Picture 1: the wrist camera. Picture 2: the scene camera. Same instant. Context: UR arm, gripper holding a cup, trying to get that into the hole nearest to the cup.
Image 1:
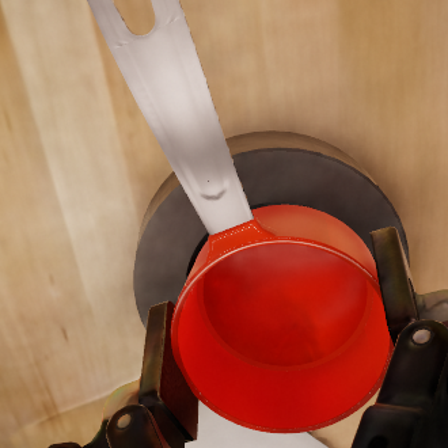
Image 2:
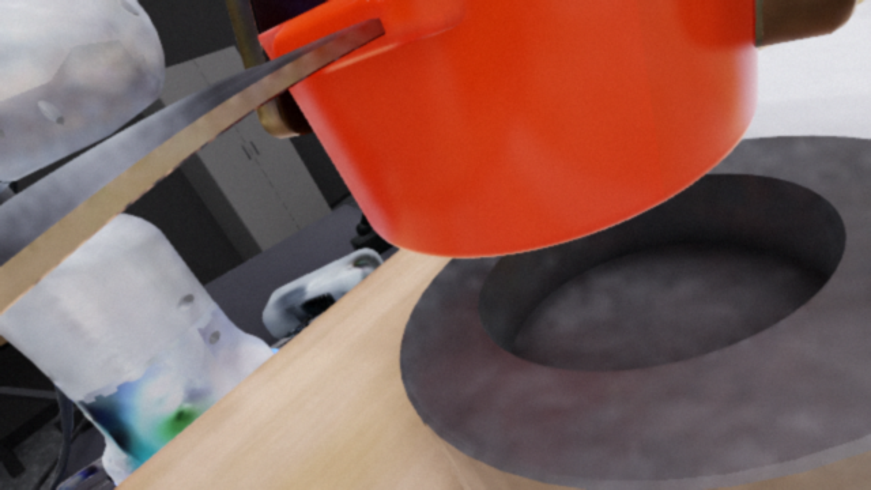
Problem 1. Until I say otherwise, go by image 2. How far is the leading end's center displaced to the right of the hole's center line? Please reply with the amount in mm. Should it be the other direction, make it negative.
-8

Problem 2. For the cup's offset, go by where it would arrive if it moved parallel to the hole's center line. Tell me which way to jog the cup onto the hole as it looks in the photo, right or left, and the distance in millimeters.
Right, 8 millimeters

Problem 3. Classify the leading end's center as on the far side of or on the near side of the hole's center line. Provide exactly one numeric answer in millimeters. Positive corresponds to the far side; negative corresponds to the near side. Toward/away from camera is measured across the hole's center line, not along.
-9

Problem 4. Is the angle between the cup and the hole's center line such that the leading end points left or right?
Left

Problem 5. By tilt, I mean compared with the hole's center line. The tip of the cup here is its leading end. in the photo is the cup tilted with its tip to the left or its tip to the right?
left

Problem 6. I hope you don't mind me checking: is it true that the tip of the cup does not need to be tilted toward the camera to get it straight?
No
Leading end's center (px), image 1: (284, 293)
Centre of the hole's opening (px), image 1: (274, 285)
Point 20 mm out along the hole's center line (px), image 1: (281, 313)
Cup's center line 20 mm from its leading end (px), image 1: (283, 323)
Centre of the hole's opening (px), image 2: (629, 253)
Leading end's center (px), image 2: (537, 147)
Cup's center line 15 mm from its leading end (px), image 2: (510, 57)
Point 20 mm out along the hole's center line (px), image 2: (597, 161)
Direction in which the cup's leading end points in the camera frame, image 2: [0.38, 0.78, 0.49]
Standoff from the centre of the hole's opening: 29 mm
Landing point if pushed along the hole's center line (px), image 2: (593, 290)
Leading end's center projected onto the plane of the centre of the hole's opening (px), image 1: (273, 254)
